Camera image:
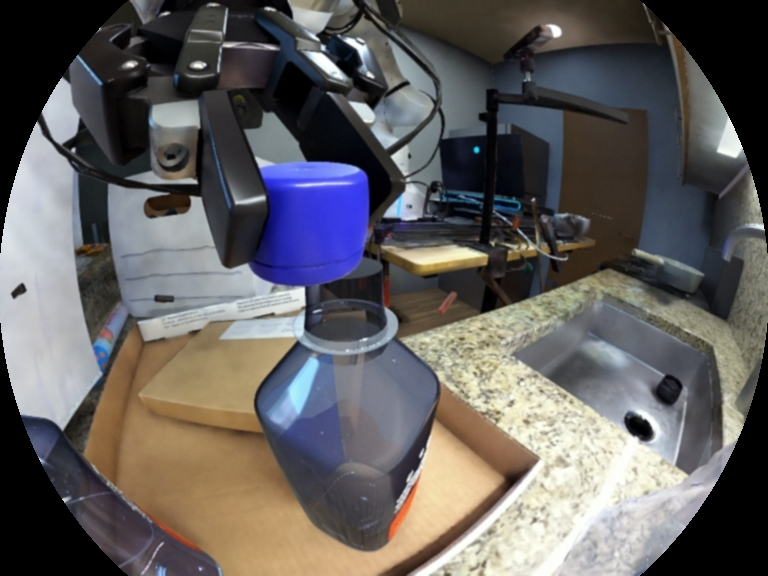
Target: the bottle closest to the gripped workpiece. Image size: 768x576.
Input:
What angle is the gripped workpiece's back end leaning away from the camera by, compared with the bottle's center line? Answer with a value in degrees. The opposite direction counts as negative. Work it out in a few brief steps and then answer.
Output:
If it were straight, the gripped workpiece would be seen about 75° from end-on
It's seen about 63° from end-on
Its back end leans 75 - 63 = 12° towards the camera, so its lower end points away from the camera
Answer: -12
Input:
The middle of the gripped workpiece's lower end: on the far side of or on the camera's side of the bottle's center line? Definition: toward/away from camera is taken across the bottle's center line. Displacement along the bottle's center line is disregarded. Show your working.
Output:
Lower end at (305, 255), bottle at (343, 265)
Gap along the axis ≈ 5.3 mm
Pushed straight on, it lands at (306, 275)
Its miss has a component of 8.6 px towards the camera
Scale that way ≈ 1.13 px/mm
Offset = 8.6 / 1.13 = 7.6 mm
Answer: camera's side
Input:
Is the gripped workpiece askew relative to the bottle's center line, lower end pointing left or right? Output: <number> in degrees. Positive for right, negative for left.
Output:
-1
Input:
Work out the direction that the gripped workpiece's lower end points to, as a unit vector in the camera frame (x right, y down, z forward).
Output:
[-0.09, 0.83, 0.55]
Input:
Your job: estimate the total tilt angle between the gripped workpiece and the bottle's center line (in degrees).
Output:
12 degrees
